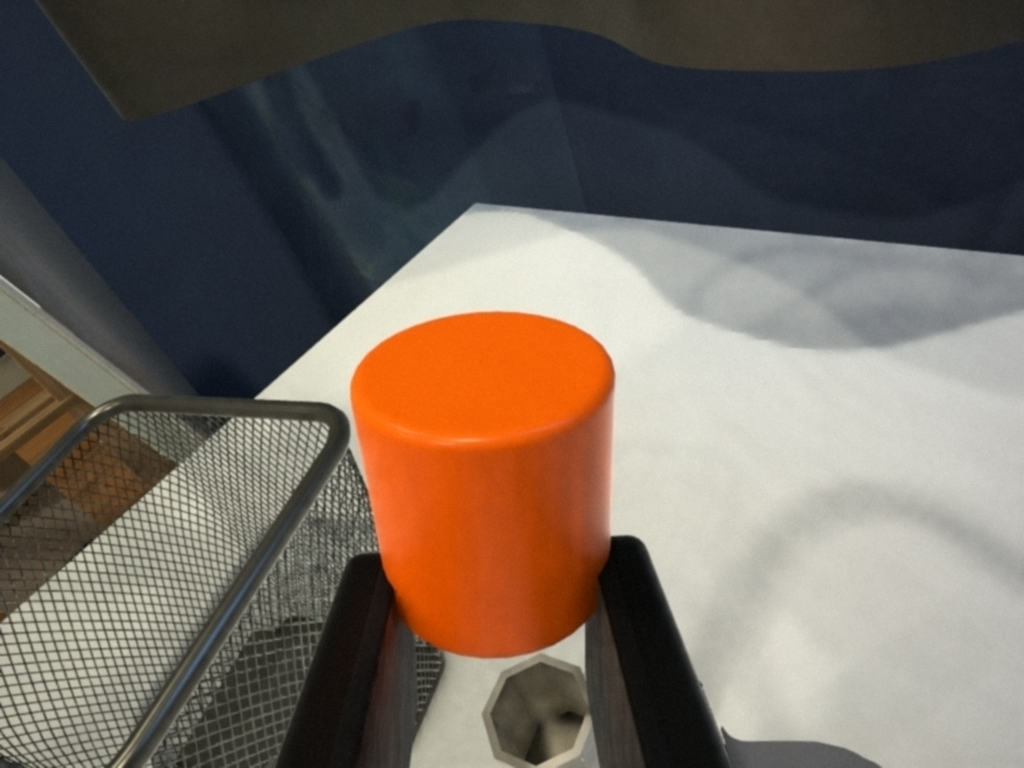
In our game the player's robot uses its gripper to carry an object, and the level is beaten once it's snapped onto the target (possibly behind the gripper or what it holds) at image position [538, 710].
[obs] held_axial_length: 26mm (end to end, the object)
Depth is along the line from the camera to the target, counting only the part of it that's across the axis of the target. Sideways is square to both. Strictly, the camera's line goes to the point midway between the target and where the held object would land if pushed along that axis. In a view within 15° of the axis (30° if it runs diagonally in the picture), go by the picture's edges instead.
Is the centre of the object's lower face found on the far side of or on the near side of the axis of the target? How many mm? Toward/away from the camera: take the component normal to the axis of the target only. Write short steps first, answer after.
Bottom at [498, 570], target at [538, 710]
Gap along the axis ≈ 46.8 mm
Pushed straight on, it lands at [591, 734]
Its miss has a component of 50.0 px to the near side
Scale that way ≈ 6.27 px/mm
Offset = 50.0 / 6.27 = 8.0 mm
Final answer: 8.0 mm to the near side
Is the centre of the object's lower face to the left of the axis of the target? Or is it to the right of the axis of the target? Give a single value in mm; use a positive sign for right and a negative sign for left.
+5.1
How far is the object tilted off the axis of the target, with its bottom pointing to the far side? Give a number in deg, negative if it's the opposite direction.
-3
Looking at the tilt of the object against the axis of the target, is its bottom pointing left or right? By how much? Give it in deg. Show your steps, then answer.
Bottom at [498, 570]
20 mm back along its center line: [486, 421]
If it were straight, that would be at [433, 455]
The difference has a component of 64.5 px right
At about 10.56 px/mm, that's 64.5 / 10.56 = 6.1 mm
Its upper end leans asin(6.1 / 20) = 18° that way, so its bottom points left
Final answer: 18° left
